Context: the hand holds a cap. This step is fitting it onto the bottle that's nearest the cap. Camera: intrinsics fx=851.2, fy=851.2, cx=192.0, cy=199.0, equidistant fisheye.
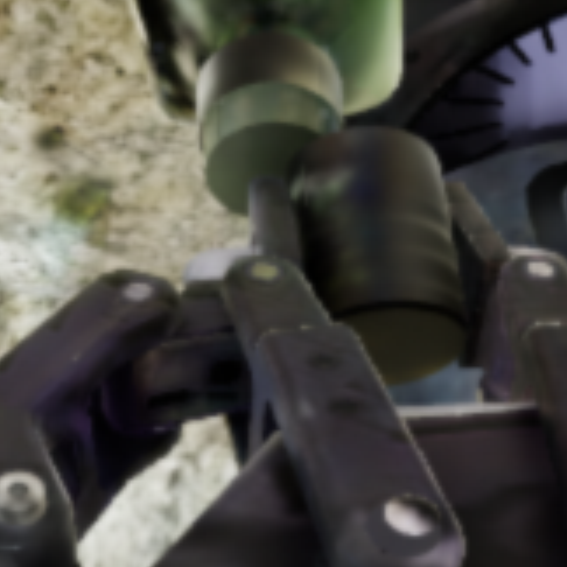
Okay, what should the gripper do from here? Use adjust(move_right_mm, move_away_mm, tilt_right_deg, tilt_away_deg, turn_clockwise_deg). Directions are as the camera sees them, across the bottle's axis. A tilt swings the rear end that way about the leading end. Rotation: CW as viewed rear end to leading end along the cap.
adjust(-17.2, 0.7, 0, -6, 0)

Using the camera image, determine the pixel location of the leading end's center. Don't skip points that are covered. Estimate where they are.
(361, 179)

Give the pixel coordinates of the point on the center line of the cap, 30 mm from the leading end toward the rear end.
(378, 314)

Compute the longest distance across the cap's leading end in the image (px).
158 px

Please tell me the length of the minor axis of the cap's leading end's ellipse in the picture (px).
99 px

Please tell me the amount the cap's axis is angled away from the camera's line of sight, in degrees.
52°

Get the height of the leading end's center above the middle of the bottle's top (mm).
4 mm

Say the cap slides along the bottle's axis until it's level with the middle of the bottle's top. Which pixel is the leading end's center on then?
(359, 163)
